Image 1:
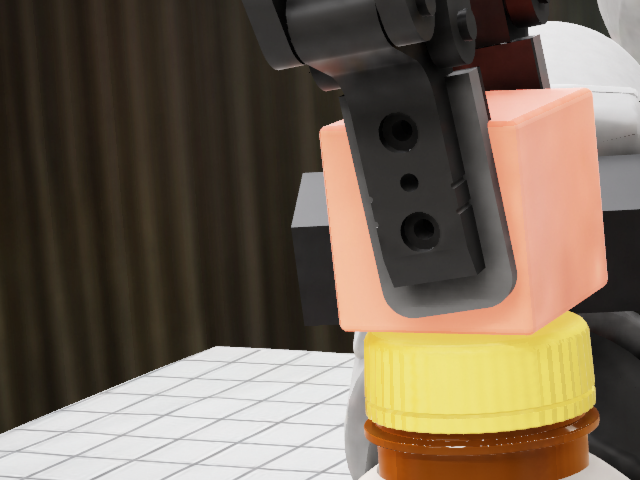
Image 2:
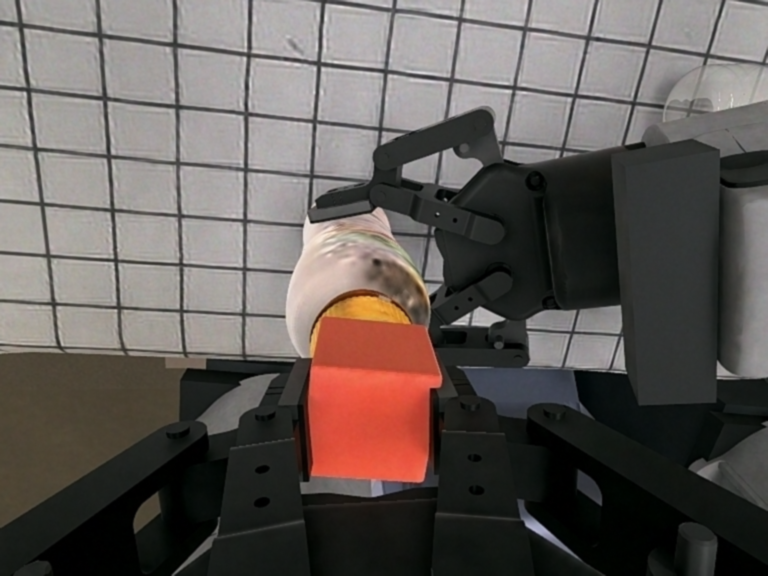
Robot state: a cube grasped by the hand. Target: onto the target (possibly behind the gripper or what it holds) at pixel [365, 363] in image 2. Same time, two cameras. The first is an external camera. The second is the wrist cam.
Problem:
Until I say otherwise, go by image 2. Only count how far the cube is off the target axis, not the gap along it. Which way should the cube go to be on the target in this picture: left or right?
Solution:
left

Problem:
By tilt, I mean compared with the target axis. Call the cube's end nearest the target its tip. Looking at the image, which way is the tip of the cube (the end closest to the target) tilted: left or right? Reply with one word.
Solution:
right

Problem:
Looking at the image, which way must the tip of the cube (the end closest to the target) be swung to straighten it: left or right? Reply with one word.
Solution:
left

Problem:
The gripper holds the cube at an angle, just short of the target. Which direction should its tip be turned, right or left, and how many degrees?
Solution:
Left, 3 degrees
